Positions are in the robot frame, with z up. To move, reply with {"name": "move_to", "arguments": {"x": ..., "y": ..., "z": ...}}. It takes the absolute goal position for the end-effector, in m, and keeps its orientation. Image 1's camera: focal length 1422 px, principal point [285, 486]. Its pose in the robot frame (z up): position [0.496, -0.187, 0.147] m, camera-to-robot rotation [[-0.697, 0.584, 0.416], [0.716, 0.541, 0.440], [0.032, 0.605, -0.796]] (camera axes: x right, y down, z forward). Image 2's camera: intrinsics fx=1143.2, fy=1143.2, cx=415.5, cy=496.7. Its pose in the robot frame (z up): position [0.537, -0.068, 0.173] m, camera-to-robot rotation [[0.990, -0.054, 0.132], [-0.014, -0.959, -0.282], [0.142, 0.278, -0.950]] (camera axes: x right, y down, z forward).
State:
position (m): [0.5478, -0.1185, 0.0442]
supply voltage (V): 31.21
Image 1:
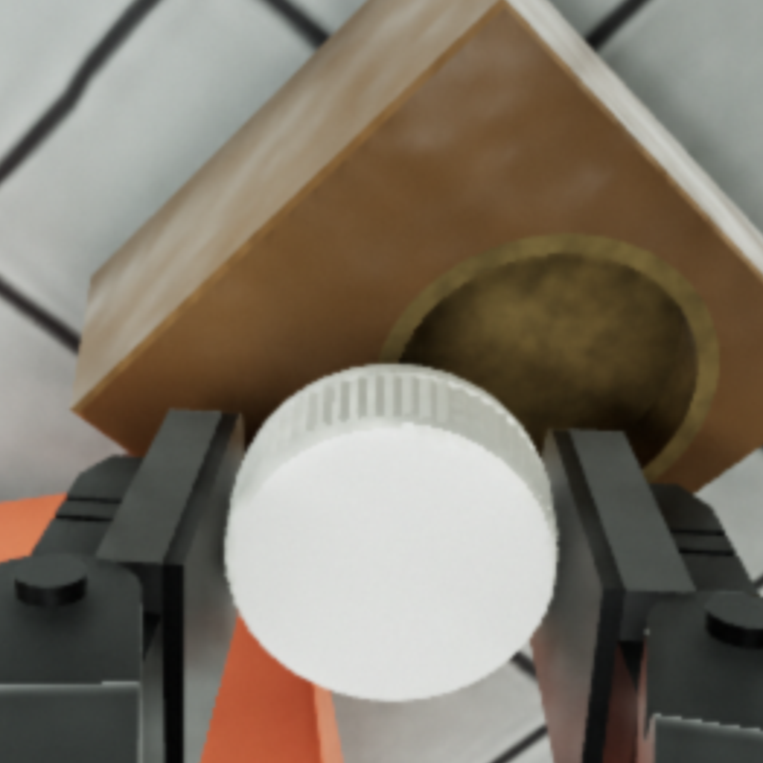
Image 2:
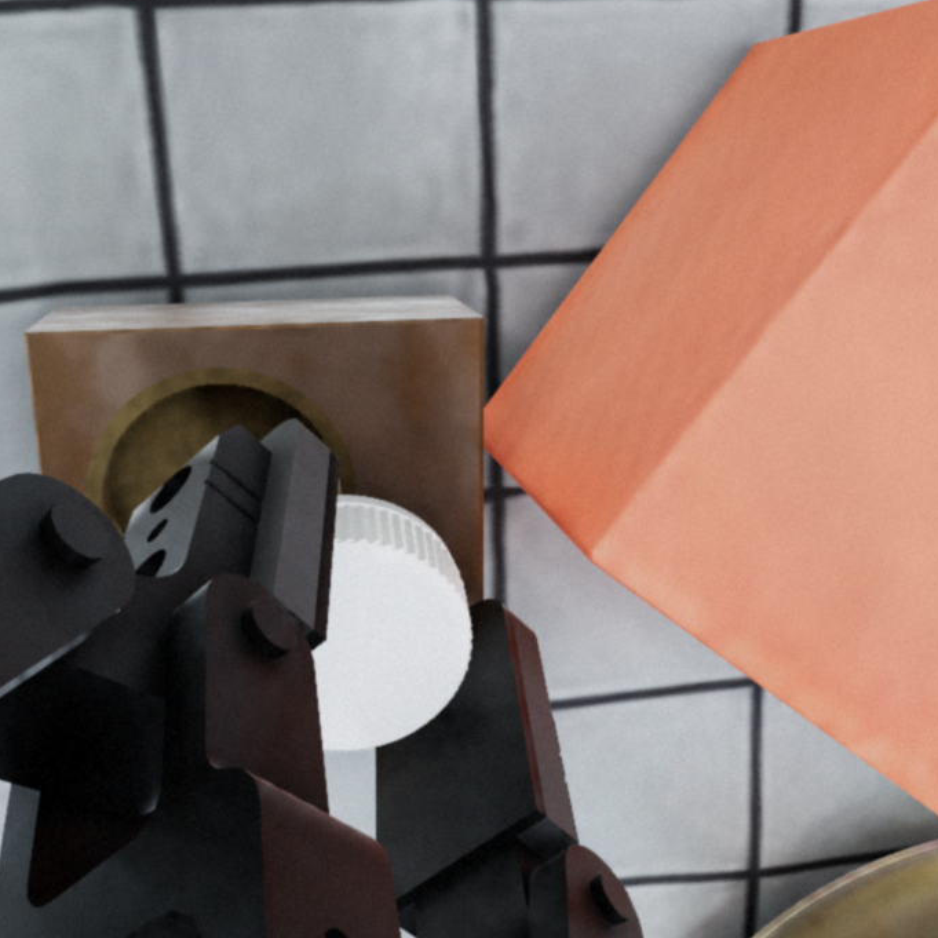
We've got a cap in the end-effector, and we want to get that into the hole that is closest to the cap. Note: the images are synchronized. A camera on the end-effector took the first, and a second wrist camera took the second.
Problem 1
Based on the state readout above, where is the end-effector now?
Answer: [0.5478, -0.1185, 0.0442]

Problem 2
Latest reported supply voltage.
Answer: 31.21 V

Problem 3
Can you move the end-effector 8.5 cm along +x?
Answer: {"name": "move_to", "arguments": {"x": 0.6328, "y": -0.1185, "z": 0.0442}}
